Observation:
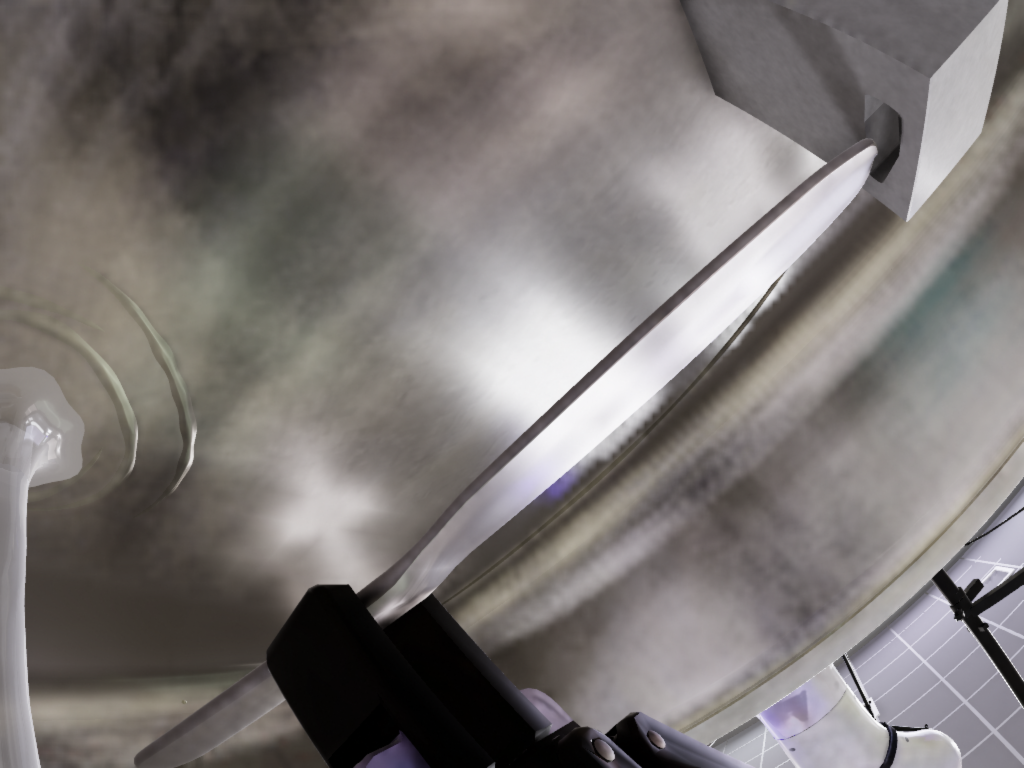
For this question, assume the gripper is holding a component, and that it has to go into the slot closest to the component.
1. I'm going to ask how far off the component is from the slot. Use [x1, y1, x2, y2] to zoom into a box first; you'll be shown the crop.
[680, 20, 980, 320]
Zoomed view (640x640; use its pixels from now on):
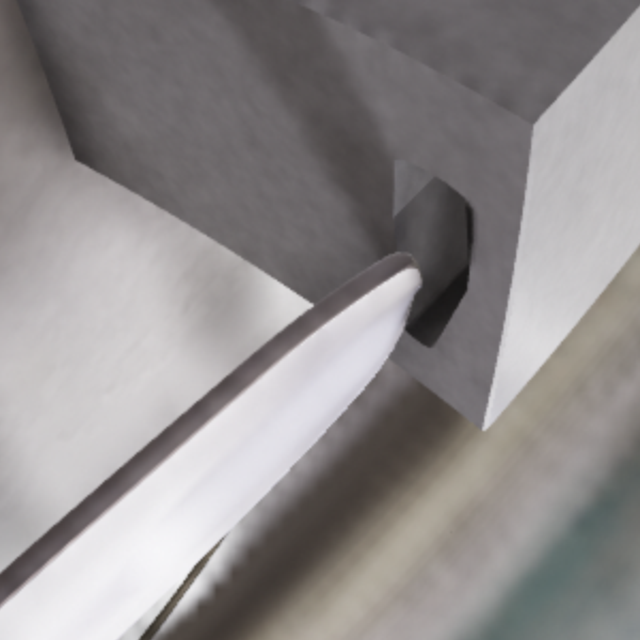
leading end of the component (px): [416, 278]
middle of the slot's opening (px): [429, 267]
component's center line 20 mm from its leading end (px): [267, 435]
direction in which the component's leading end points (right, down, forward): [0.72, -0.67, -0.16]
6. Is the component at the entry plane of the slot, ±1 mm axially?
yes
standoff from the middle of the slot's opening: 0.4 mm
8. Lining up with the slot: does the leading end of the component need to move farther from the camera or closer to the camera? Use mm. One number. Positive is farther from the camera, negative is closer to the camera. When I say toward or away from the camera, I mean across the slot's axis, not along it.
-1.9
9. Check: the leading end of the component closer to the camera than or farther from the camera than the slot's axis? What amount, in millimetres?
1.9 mm farther
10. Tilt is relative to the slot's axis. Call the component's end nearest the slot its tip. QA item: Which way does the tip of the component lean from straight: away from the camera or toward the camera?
The tip leans 5° away from the camera.
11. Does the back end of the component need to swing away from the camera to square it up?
Yes
